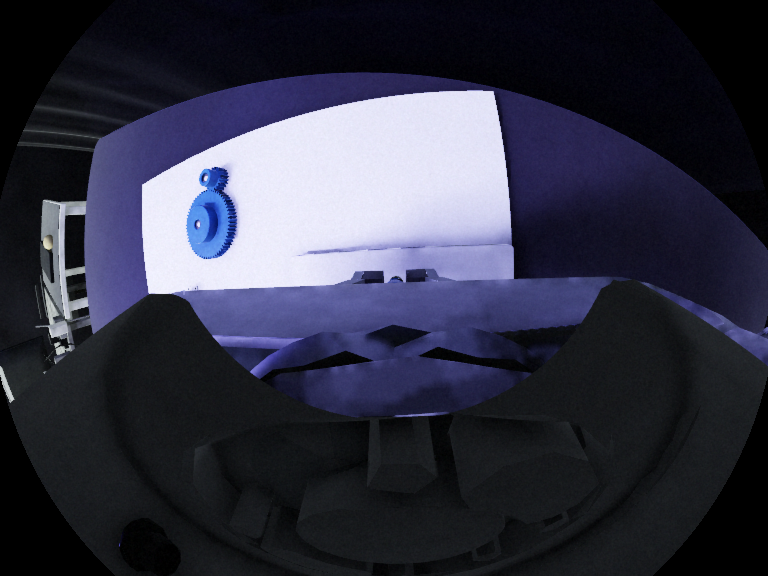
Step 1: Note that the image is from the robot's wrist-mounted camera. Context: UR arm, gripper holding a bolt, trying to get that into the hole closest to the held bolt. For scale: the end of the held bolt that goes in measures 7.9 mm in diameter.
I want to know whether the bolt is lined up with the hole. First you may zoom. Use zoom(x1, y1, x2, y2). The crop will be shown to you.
zoom(360, 230, 460, 330)
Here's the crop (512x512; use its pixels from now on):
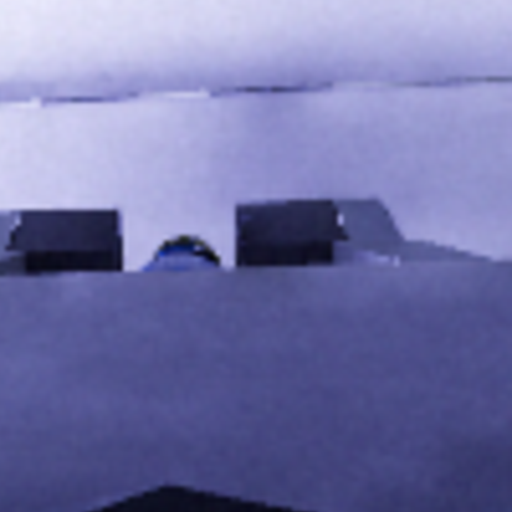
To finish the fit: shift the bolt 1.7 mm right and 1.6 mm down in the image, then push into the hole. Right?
No. That move goes the wrong way. Tilt the bolt's rear end 8° left, pivoting on its leading end. Move the bolt 1.7 mm left and 1.6 mm down in the image. Then slide it straight in.
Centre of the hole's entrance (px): (186, 272)
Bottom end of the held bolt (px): (184, 275)
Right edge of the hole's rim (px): (222, 273)
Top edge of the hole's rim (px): (186, 236)
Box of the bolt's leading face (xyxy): [150, 241, 219, 309]
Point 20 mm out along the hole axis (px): (158, 301)
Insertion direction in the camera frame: [0.20, -0.18, 0.96]
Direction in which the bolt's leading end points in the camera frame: [0.06, -0.21, 0.98]
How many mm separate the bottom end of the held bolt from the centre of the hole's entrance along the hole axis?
Can't tell exactly from nearly end-on: probably 7 to 26 mm. A look from the side would settle it.
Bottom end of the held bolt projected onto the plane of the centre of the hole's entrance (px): (199, 259)
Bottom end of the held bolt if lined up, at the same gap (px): (170, 289)
